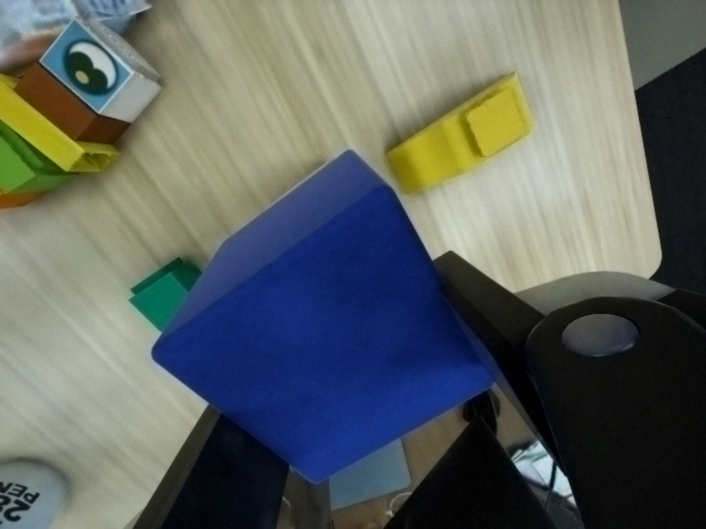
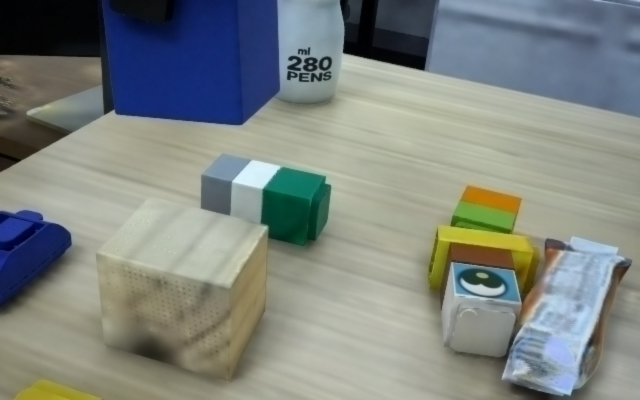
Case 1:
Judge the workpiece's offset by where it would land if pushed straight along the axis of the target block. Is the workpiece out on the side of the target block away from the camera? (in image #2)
No
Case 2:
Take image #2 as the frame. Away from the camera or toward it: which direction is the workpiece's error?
Toward the camera.
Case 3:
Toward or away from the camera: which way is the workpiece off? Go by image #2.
Toward the camera
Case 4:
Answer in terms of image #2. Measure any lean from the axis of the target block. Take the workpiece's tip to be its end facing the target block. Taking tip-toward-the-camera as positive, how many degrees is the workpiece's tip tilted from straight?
7 degrees
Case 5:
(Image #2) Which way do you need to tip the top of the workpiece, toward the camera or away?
toward
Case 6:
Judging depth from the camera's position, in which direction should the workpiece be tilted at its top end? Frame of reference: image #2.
Toward the camera's position
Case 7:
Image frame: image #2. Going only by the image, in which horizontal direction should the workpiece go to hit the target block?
Leftward
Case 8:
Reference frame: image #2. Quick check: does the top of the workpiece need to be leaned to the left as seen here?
No.
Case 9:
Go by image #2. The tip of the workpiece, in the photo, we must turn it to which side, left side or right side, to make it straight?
left
